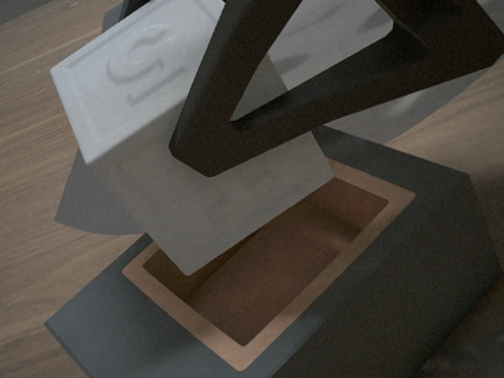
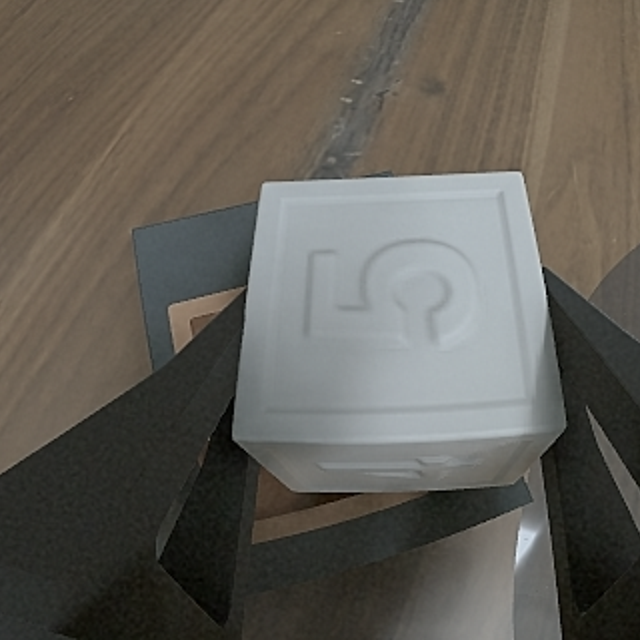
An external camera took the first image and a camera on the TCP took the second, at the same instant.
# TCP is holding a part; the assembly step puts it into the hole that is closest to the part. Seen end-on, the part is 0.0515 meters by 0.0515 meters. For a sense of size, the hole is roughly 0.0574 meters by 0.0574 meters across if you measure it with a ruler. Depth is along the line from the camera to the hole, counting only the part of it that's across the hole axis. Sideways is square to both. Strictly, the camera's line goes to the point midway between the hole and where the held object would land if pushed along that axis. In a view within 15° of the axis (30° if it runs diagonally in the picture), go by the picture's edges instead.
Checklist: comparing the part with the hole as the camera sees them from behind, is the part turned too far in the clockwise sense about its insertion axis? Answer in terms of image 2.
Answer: Yes
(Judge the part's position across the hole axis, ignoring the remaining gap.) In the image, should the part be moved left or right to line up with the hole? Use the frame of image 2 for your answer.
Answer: Left
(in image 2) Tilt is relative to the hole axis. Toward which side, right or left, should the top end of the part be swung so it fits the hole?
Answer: right
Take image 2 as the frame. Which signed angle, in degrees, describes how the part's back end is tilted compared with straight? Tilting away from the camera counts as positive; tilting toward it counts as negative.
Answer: +1.7°
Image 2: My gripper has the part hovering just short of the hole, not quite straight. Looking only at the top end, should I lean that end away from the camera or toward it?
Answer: Toward the camera.
